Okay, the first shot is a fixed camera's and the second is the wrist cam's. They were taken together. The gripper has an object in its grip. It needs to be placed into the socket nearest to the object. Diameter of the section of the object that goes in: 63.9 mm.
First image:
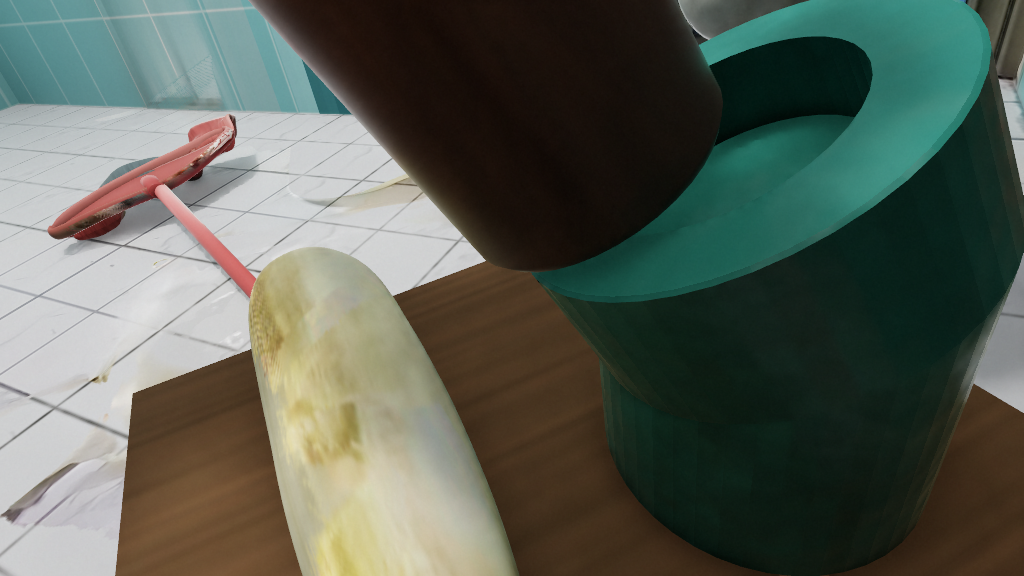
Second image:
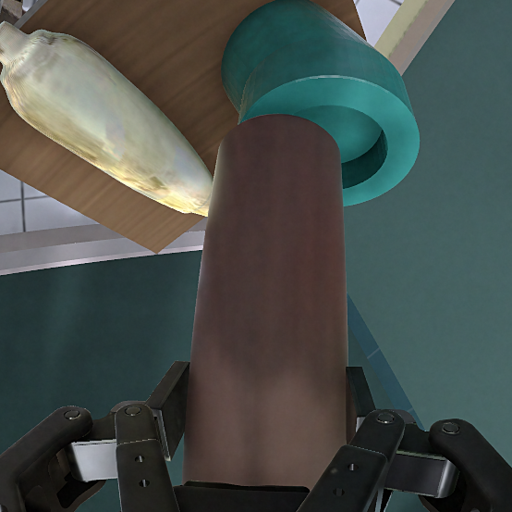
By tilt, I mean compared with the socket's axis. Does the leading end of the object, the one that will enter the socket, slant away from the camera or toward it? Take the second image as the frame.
toward

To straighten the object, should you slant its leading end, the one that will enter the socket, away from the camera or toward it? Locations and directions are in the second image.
away

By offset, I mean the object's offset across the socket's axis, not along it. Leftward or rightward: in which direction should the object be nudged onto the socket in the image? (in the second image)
Rightward

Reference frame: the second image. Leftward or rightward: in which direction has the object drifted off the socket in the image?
Leftward

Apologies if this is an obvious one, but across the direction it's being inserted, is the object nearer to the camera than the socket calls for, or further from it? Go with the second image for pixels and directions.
nearer

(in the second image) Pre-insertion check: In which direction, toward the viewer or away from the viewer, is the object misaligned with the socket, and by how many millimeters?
Toward the viewer, 2.6 mm

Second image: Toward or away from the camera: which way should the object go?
Away from the camera
